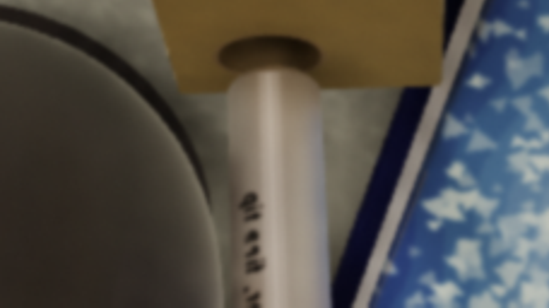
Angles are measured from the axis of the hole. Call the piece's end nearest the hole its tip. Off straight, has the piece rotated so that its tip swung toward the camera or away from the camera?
Away from the camera
